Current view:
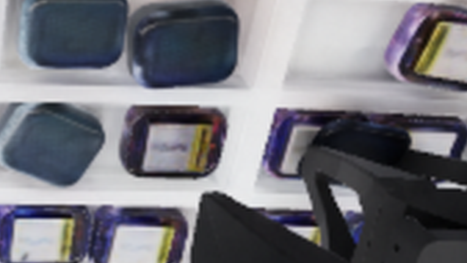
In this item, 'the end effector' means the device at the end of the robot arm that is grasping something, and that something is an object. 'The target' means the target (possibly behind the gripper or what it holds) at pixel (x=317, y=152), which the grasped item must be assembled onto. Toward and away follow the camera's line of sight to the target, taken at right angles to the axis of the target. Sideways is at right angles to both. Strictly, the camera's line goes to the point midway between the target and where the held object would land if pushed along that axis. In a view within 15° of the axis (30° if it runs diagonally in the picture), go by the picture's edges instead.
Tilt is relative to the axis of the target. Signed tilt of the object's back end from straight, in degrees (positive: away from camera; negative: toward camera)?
+5°
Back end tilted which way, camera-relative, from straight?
Away from the camera.
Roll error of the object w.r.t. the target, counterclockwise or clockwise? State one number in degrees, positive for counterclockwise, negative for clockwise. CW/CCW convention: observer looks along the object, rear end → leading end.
-9
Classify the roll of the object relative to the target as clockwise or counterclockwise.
Clockwise
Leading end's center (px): (352, 154)
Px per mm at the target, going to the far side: 1.7
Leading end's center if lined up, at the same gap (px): (321, 156)
